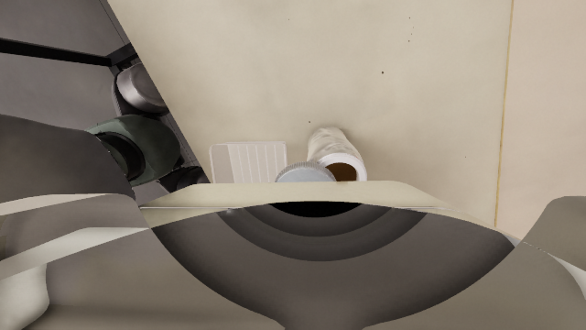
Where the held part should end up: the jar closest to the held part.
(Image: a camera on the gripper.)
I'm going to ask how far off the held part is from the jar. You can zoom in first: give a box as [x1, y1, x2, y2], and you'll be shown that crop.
[240, 90, 430, 280]
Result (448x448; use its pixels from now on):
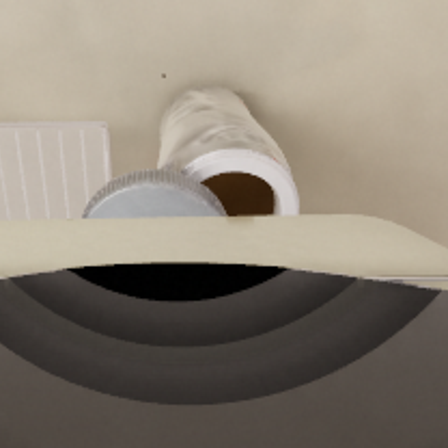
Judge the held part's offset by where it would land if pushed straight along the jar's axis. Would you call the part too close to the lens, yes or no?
No
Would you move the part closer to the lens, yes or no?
Yes
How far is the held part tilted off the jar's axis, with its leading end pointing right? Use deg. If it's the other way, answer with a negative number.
0
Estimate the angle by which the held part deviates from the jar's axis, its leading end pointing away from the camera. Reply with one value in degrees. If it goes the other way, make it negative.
-3
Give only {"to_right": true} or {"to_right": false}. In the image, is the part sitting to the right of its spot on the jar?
{"to_right": false}
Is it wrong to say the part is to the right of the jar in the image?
Yes
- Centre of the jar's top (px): (231, 218)
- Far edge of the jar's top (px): (234, 273)
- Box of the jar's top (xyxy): [166, 156, 298, 273]
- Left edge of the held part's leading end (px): (82, 242)
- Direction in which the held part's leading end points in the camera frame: [0.09, -0.43, 0.90]
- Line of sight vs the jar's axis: 29°
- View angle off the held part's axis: 33°
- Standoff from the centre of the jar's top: 3.5 mm
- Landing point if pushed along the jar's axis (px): (154, 231)
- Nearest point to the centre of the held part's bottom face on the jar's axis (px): (232, 223)
